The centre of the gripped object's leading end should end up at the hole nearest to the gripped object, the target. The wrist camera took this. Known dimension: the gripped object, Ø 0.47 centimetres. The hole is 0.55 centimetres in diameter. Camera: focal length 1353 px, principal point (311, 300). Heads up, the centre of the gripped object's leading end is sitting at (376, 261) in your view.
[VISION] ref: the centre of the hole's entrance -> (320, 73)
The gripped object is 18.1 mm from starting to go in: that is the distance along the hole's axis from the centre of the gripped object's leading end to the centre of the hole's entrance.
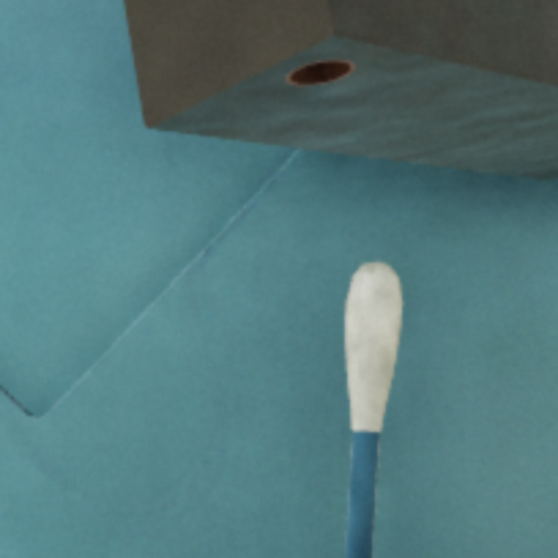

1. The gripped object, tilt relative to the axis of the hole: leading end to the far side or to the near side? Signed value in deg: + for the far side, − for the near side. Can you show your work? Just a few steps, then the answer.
If it were straight, the gripped object would be seen about 80° from end-on
It's seen about 78° from end-on
Its back end leans 80 - 78 = 2° to the near side, so its leading end points to the far side
=> 2
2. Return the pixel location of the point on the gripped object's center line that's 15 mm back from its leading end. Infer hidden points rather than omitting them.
(365, 438)
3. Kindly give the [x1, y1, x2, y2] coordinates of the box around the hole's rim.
[289, 61, 350, 84]
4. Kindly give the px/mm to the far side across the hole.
3.7
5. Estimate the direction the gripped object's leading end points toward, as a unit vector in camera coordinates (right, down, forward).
[0.07, -0.98, 0.17]
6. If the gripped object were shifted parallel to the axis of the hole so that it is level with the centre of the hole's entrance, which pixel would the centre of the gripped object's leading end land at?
(338, 61)
